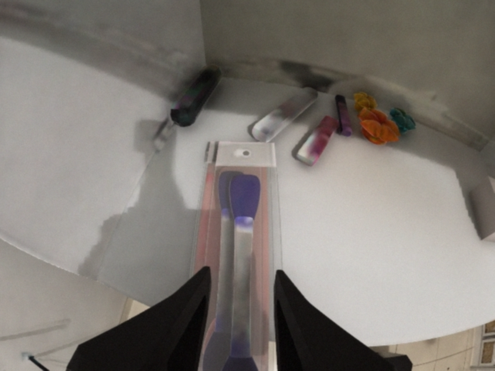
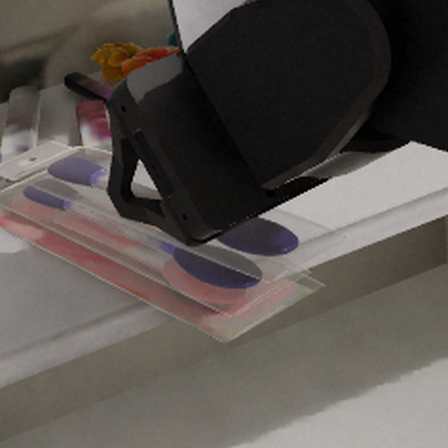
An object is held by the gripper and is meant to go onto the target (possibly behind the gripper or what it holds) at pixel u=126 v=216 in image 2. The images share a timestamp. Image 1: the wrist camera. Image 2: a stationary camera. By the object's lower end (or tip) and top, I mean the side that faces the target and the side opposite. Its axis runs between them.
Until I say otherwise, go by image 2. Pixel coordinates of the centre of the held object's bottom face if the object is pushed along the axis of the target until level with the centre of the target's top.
(139,207)

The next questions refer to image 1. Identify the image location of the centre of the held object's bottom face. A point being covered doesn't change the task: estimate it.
(242,266)

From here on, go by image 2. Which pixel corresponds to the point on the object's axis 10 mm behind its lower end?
(135,182)

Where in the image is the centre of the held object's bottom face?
(138,202)

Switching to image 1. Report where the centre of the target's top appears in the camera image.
(225,270)

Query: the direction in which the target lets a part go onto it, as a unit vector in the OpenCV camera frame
[-0.01, 0.54, 0.84]

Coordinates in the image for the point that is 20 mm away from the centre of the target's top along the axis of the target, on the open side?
(222,264)

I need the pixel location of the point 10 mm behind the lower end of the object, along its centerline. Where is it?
(242,262)

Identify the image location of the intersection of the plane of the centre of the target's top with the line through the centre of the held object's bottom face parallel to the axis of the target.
(242,267)

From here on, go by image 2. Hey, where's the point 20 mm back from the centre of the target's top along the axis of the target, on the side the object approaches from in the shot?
(120,177)

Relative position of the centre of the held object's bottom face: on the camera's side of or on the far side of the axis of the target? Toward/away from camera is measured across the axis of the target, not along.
far side

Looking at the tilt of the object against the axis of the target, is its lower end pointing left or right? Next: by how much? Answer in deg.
right, 1°

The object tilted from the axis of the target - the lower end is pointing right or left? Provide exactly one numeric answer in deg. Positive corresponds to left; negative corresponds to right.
-1

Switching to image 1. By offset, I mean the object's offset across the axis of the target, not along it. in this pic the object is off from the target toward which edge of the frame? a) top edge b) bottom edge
a

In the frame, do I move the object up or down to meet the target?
down
